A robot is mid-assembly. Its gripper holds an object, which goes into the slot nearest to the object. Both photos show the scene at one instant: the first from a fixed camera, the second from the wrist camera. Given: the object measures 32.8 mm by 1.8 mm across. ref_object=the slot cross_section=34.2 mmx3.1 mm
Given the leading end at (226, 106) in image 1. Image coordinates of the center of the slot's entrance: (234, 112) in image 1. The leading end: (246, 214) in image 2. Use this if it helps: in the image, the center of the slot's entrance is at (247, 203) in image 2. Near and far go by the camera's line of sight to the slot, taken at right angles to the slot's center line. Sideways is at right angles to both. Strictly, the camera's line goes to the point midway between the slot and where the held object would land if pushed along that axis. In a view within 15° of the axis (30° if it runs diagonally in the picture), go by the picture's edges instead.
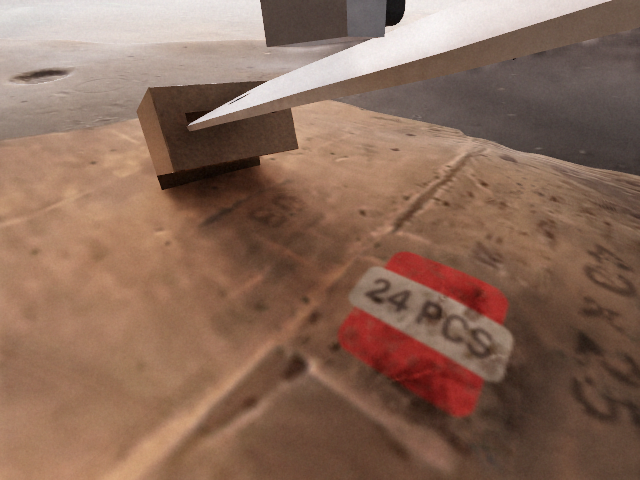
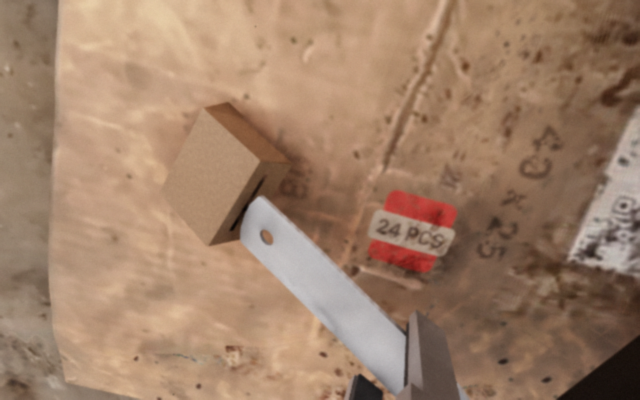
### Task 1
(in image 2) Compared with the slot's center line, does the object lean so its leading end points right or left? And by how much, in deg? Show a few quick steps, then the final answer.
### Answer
Leading end at (246, 214)
50 mm back along its center line: (324, 290)
If it were straight, that would be at (322, 291)
The difference has a component of 1.7 px right
At about 2.4 px/mm, that's 1.7 / 2.4 = 0.7 mm
Its tail end leans asin(0.7 / 50) = 1° that way, so its leading end points left
Final answer: Left, 1°
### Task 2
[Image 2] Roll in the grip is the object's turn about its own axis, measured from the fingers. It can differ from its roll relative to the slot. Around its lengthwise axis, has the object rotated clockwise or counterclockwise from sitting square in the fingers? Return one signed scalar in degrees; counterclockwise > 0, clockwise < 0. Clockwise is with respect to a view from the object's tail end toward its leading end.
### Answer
20
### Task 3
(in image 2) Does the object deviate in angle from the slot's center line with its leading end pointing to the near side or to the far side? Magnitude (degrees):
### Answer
Near side, 5°
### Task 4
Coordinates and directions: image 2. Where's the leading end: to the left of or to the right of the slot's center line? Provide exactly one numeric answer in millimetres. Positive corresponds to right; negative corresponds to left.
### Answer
-3.9
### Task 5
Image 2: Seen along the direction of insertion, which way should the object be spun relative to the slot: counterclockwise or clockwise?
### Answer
It should be spun clockwise.
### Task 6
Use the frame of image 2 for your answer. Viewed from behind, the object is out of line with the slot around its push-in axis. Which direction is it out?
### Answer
Counterclockwise
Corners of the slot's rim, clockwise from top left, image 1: (184, 112), (274, 103), (276, 112), (187, 122)
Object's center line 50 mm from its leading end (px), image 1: (297, 82)
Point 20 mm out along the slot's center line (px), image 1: (256, 100)
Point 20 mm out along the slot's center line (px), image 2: (276, 232)
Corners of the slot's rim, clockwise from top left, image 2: (264, 174), (268, 174), (232, 230), (228, 231)
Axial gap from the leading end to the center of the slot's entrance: 3.2 mm
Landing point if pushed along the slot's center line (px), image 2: (241, 209)
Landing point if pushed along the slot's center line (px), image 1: (223, 108)
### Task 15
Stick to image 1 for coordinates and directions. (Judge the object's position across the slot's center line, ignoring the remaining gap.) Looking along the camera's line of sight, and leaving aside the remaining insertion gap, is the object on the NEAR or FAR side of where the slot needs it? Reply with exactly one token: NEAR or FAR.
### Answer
NEAR
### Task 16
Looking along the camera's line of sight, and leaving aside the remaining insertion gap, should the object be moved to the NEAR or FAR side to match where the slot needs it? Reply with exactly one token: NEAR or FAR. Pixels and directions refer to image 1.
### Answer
FAR
